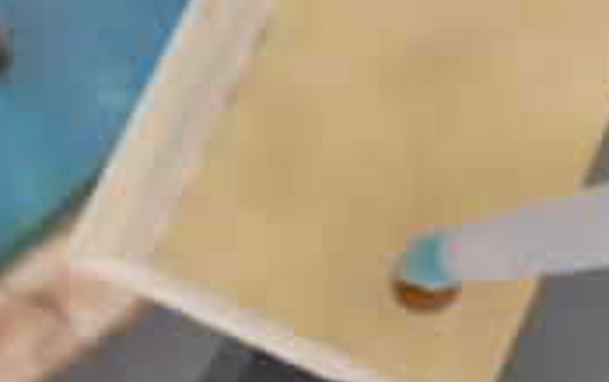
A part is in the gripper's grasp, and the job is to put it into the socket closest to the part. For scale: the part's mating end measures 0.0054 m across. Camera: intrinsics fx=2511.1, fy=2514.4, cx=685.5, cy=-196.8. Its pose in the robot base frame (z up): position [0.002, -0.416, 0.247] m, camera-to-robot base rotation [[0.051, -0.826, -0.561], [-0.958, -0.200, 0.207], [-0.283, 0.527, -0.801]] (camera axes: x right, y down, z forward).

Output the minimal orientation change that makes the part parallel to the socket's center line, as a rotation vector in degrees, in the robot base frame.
[-6, -6, 3]

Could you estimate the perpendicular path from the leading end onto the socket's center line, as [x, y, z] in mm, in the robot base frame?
[-1.7, -4.1, -1.6]

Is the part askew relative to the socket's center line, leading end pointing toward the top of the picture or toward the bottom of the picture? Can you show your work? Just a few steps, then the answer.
Leading end at (405, 265)
30 mm back along its center line: (565, 232)
If it were straight, that would be at (510, 270)
The difference has a component of 38.1 px toward the top of the picture
At about 14.9 px/mm, that's 38.1 / 14.9 = 2.6 mm
Its tail end leans asin(2.6 / 30) = 5° that way, so its leading end points toward the bottom of the picture
=> down

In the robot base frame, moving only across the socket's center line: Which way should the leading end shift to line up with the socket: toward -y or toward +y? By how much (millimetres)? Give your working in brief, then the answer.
Move to the right ≈ 4.6 mm, along [-0.19, -0.84, -0.51]
Move toward the bottom of the picture ≈ 1.2 mm, along [-0.72, -0.23, 0.65]
y: 4.6 × -0.84 + 1.2 × -0.23 = -4.1 mm
=> 4.1 mm -y

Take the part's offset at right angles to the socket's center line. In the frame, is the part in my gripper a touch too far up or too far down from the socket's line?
up

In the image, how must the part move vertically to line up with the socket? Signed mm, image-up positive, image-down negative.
-1.2 mm

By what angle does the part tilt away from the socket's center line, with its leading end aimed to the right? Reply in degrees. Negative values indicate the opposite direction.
-8

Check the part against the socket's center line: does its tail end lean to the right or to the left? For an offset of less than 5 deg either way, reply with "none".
right

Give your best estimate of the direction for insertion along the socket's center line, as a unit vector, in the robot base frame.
[-0.67, 0.49, -0.56]
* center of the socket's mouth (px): (426, 277)
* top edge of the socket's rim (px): (427, 239)
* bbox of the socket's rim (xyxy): [390, 239, 462, 314]
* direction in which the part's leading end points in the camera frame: [-0.46, 0.23, 0.86]

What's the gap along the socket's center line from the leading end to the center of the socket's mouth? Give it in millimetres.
Can't tell exactly when looking along the axis: roughly 9 to 31 mm. A look from the side would settle it.
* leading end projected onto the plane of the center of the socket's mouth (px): (372, 263)
